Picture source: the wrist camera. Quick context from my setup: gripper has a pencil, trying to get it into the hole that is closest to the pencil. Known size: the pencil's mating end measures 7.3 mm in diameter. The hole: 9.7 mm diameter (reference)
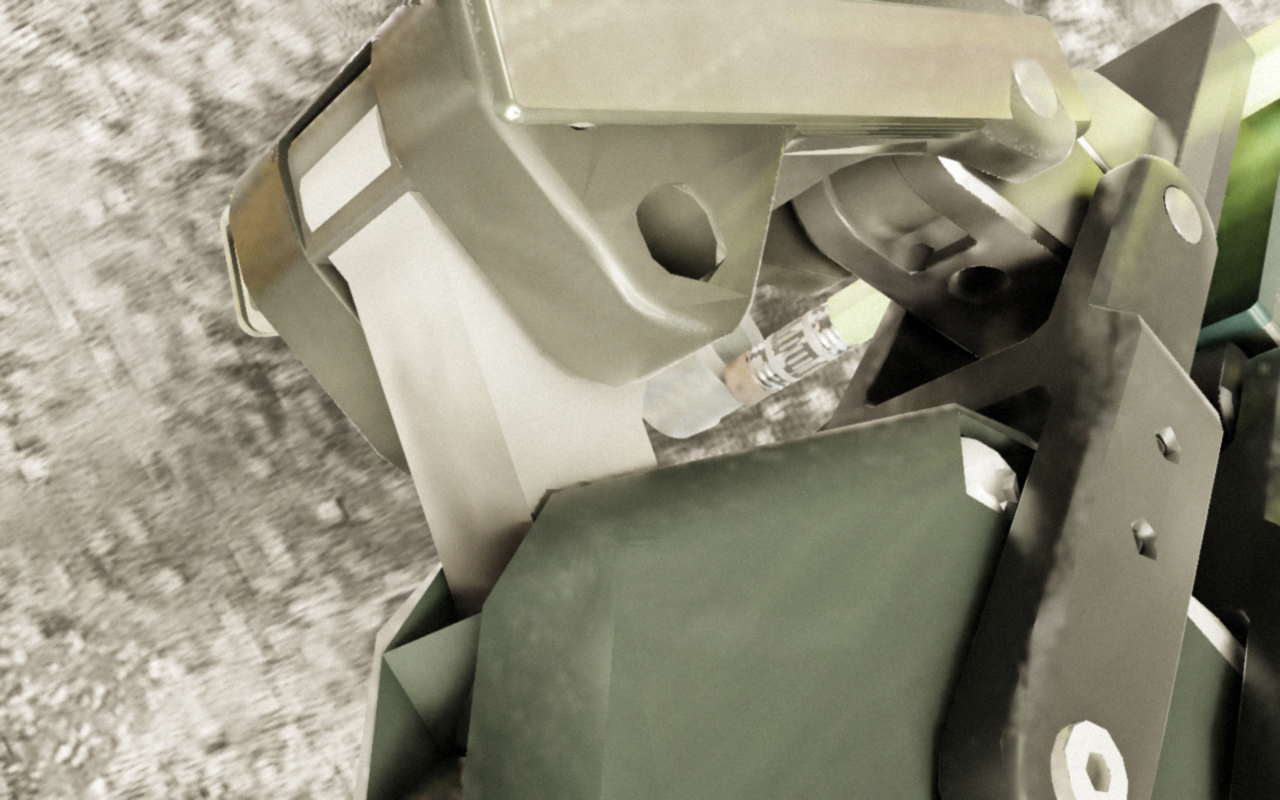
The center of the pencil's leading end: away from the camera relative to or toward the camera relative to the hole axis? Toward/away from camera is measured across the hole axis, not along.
toward
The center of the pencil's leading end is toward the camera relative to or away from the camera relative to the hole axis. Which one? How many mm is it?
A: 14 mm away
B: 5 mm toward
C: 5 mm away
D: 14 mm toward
B
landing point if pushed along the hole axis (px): (736, 386)
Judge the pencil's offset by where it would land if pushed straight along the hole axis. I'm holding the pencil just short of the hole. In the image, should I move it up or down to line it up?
up
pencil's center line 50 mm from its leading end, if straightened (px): (1040, 202)
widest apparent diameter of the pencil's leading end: 48 px
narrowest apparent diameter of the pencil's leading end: 26 px
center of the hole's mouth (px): (730, 342)
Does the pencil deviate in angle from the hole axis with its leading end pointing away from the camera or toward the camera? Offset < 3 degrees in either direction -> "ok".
ok
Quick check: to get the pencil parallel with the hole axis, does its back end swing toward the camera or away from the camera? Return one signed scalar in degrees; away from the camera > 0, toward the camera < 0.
-1
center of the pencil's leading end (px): (738, 385)
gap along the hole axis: 0 mm
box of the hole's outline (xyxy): [706, 312, 753, 372]
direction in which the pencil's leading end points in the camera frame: [-0.69, 0.43, 0.58]
